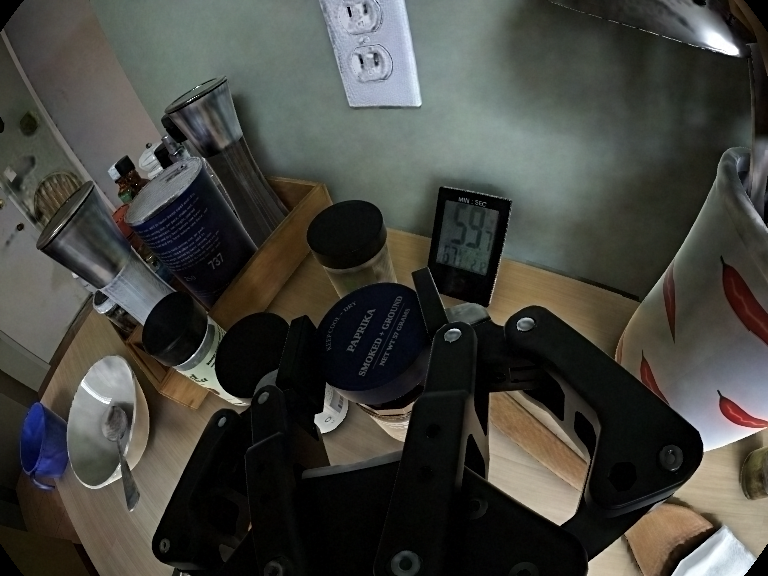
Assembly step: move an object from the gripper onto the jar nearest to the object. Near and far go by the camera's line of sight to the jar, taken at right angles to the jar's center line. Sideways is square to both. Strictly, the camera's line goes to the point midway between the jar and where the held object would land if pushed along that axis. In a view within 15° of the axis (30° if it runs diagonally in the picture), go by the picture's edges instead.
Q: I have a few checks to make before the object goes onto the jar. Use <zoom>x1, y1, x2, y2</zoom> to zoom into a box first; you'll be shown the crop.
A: <zoom>280, 240, 500, 460</zoom>
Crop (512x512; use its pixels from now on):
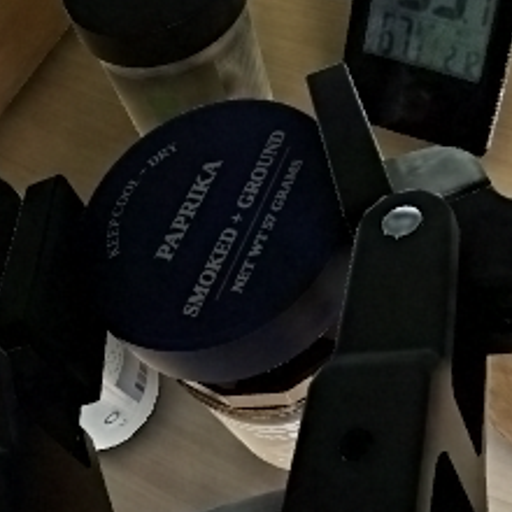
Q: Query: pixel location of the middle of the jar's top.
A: (252, 286)
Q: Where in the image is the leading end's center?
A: (231, 251)
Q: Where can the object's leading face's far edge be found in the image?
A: (191, 161)
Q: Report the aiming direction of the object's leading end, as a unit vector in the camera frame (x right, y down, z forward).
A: [0.37, 0.64, 0.68]
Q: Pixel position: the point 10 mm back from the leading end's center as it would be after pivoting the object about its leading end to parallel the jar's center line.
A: (219, 226)
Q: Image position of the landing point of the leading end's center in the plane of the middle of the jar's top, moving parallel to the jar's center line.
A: (245, 280)
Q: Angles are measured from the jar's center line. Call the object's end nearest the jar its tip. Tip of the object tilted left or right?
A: Right
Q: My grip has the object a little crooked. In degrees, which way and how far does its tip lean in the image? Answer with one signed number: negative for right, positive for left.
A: -7°
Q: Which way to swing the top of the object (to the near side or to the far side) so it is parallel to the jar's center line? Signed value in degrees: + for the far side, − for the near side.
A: -11
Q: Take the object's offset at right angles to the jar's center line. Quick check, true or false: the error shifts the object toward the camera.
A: False
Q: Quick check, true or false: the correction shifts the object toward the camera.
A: True
